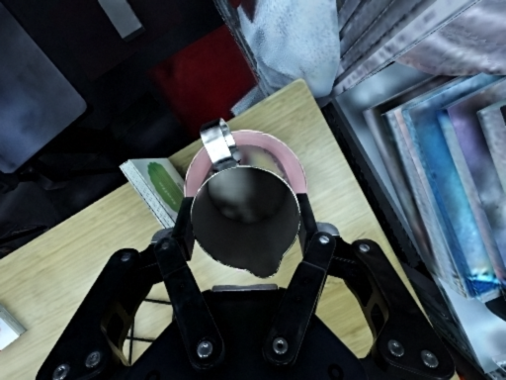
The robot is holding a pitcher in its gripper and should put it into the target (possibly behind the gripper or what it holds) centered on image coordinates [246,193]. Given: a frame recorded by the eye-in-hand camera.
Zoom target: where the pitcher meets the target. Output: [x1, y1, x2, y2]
[120, 50, 350, 280]
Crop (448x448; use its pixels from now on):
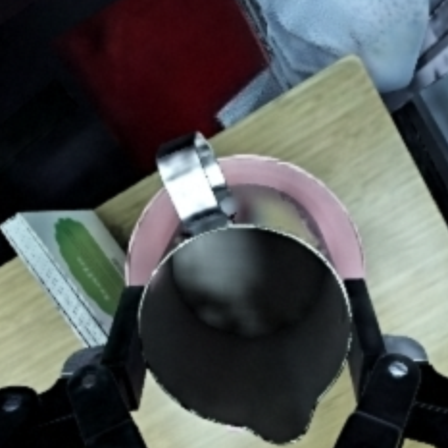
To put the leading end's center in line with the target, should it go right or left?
Left
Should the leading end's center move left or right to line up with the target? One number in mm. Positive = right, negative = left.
-2
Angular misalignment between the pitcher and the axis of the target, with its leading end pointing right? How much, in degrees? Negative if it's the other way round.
-1
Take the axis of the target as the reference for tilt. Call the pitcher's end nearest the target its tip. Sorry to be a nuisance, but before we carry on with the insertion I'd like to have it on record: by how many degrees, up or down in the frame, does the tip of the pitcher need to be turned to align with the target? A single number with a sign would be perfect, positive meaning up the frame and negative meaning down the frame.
-8°
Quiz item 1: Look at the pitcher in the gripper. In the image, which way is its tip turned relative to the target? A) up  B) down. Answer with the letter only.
A
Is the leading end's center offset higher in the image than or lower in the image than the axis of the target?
Higher
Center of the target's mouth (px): (246,278)
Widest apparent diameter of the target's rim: 235 px
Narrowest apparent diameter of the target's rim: 230 px
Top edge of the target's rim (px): (245,157)
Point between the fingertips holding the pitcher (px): (245,289)
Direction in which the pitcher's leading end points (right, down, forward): [-0.01, -0.28, 0.96]
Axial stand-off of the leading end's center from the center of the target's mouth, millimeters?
Can't tell exactly from nearly end-on: about 4 to 29 mm. A look from the side would help.
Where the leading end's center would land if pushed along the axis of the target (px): (249,260)
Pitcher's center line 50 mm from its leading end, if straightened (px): (245,280)
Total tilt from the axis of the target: 8 degrees
